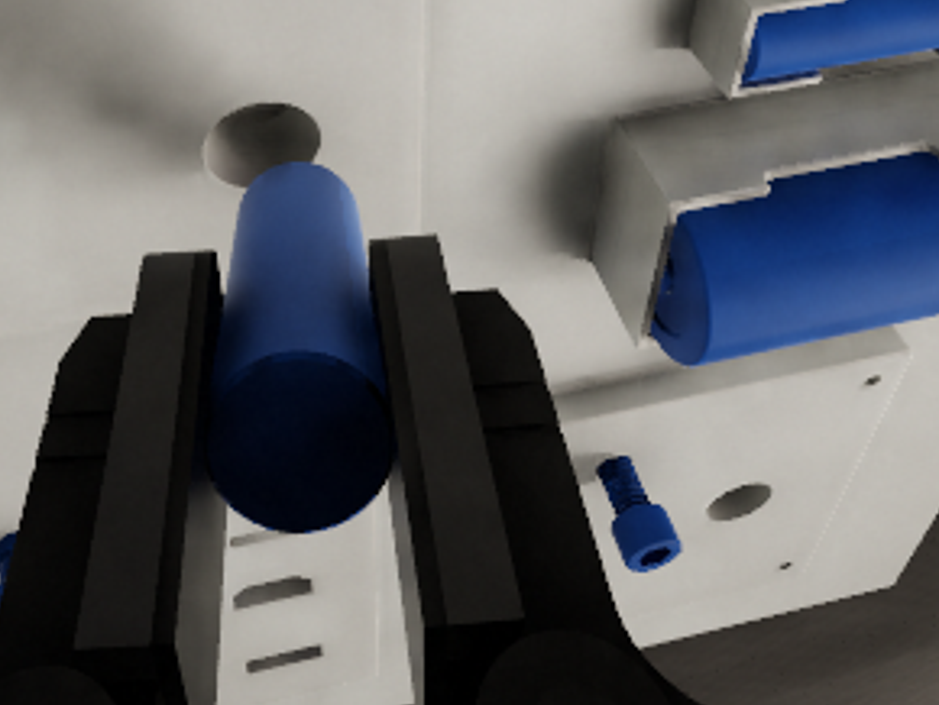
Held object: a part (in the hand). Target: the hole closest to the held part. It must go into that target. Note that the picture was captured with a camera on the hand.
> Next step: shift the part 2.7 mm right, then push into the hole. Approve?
Not yet. That move goes the wrong way. Swing the part's rear end 5.1° right and 29.4° away from the camera, pivoting on its leading end. Shift the part 2.7 mm left. Then slide it straight in.
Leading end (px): (298, 219)
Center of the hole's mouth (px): (262, 147)
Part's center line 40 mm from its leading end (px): (298, 385)
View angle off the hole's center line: 46.2°
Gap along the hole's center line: 14.0 mm
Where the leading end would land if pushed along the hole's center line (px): (281, 143)
